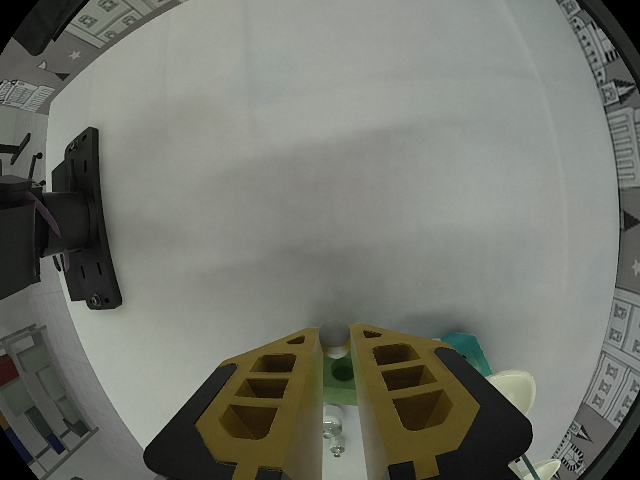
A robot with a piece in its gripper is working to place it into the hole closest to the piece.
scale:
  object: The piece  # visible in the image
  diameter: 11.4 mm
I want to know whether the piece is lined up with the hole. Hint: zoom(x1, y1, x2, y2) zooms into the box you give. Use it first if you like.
zoom(300, 300, 400, 400)
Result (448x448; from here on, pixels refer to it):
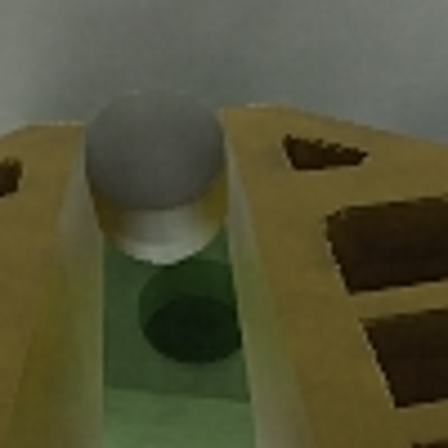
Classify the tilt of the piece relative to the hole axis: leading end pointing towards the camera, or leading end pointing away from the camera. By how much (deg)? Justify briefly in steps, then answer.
Leading end at (166, 242)
10 mm back along its center line: (160, 196)
If it were straight, that would be at (166, 191)
The difference has a component of 4.4 px towards the camera
At about 10.24 px/mm, that's 4.4 / 10.24 = 0.4 mm
Its tail end leans asin(0.4 / 10) = 2° that way, so its leading end points away from the camera
So: away, 2°
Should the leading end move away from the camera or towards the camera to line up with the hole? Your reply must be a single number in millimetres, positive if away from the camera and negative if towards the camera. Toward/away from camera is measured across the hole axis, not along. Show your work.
Leading end at (166, 242), hole at (197, 310)
Gap along the axis ≈ 25.7 mm
Pushed straight in, it lands at (167, 341)
Its miss has a component of 32.0 px towards the camera
Scale that way ≈ 8.07 px/mm
Offset = 32.0 / 8.07 = 4.0 mm
So: 4.0
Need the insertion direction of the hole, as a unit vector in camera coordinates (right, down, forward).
[0.06, 0.79, 0.62]
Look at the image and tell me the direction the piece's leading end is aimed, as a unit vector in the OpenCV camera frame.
[0.11, 0.76, 0.64]
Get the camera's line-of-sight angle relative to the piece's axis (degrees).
24°
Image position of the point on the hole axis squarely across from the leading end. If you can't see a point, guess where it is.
(202, 205)
